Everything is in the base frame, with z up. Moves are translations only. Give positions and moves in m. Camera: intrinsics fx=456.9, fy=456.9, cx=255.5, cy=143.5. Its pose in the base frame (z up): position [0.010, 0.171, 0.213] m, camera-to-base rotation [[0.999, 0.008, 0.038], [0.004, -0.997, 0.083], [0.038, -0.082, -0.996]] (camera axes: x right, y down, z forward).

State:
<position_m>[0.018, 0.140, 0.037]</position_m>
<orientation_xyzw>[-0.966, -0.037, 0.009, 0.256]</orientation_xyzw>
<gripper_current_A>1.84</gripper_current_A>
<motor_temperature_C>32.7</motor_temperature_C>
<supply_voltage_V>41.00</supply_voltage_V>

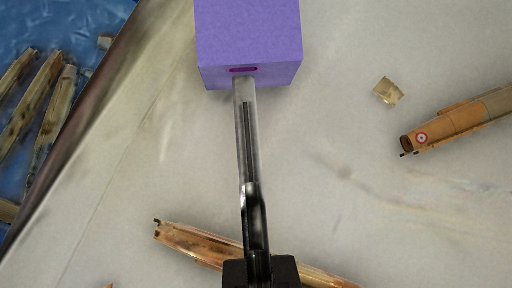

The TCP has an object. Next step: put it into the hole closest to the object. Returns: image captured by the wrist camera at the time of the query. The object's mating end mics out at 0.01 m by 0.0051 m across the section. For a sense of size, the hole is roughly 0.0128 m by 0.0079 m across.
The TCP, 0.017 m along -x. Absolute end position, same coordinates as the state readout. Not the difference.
[0.001, 0.140, 0.037]
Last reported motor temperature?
32.7 C
